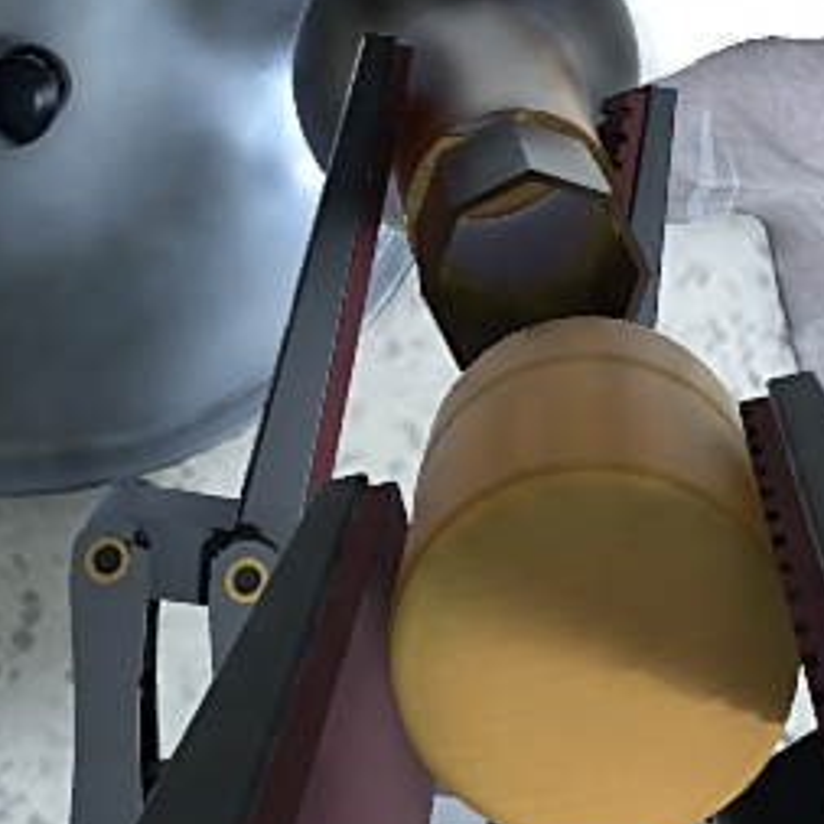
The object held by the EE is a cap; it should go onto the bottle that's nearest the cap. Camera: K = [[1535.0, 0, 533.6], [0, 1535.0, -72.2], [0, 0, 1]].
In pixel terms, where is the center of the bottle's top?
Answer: (537, 282)
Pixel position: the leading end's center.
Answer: (588, 471)
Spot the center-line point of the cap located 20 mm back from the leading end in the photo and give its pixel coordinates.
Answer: (591, 581)
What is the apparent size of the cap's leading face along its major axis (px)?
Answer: 327
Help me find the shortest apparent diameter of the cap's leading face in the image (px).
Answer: 306
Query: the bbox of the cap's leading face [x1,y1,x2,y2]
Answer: [426, 316, 751, 622]
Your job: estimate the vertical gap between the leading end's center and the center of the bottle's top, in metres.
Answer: 0.0331
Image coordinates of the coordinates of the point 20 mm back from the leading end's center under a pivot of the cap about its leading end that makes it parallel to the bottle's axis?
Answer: (619, 569)
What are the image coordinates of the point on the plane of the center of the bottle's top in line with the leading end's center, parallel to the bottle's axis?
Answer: (550, 354)
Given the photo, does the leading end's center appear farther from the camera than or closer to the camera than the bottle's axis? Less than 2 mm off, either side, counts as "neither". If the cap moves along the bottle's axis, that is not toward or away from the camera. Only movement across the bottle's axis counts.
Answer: farther
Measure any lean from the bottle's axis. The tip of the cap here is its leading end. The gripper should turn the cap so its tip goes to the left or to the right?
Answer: So the tip goes to the left.
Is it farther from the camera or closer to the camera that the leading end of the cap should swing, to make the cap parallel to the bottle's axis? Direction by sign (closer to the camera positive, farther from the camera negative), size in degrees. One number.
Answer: -0.8
